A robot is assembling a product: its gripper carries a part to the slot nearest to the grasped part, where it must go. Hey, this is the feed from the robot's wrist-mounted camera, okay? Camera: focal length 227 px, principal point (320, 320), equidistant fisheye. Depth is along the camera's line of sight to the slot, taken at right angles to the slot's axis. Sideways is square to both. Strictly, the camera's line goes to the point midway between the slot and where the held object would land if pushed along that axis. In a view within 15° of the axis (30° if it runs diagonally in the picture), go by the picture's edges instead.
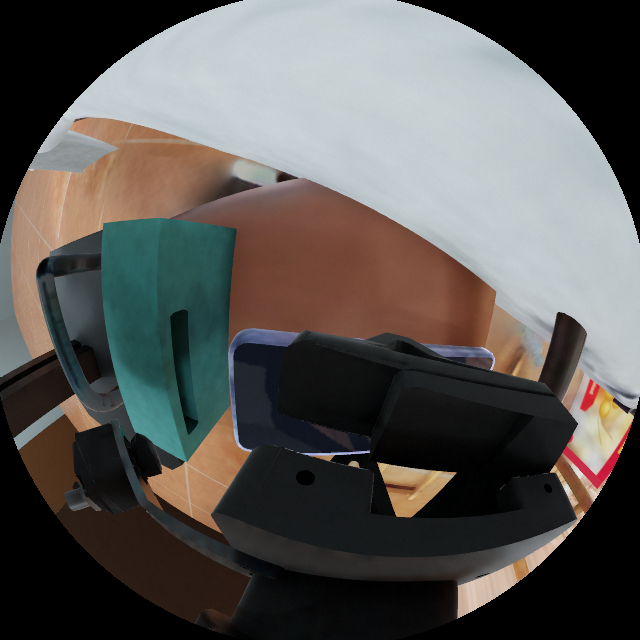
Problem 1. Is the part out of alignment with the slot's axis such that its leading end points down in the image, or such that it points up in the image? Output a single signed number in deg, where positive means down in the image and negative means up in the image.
11
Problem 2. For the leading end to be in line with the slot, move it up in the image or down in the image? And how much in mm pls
Up, 0.2 mm
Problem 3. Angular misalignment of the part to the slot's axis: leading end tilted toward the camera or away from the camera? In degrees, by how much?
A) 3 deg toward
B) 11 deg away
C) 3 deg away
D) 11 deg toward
D
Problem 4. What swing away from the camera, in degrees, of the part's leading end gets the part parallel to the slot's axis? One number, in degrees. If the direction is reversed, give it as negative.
11
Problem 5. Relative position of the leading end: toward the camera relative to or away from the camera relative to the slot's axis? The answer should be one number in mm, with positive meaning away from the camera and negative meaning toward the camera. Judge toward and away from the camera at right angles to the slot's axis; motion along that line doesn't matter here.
3.0
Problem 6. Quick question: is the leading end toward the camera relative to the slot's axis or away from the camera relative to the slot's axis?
Away
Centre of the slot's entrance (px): (184, 380)
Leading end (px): (232, 398)
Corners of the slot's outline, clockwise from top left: (170, 314), (187, 307), (199, 423), (188, 436)
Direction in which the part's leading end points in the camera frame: [-0.98, -0.10, -0.17]
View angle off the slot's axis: 56 deg
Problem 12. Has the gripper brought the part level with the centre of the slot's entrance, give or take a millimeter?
No
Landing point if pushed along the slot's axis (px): (187, 381)
